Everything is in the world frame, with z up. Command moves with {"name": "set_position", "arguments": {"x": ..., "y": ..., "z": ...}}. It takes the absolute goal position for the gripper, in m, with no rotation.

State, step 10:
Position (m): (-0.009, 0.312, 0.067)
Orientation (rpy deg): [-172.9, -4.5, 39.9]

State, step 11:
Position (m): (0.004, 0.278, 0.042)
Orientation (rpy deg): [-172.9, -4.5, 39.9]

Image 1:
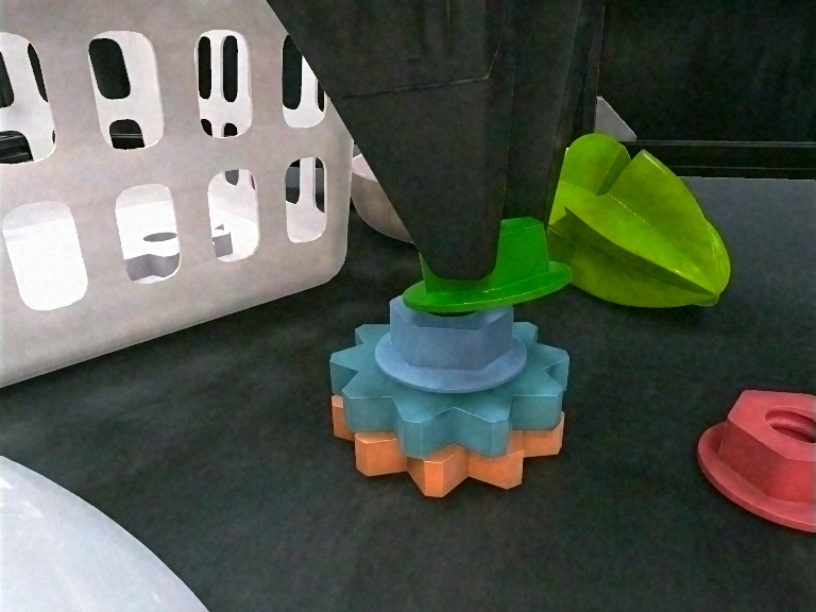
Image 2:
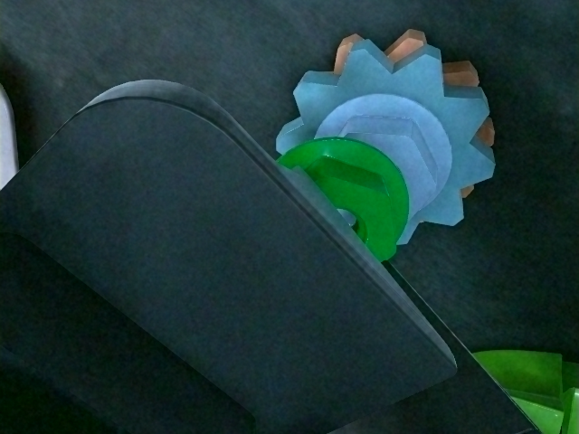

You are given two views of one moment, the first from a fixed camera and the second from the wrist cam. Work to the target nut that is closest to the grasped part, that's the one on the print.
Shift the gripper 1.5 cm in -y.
{"name": "set_position", "arguments": {"x": 0.004, "y": 0.263, "z": 0.042}}
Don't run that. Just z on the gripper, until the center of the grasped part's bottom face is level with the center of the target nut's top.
{"name": "set_position", "arguments": {"x": 0.004, "y": 0.278, "z": 0.036}}
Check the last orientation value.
[-172.9, -4.5, 39.9]
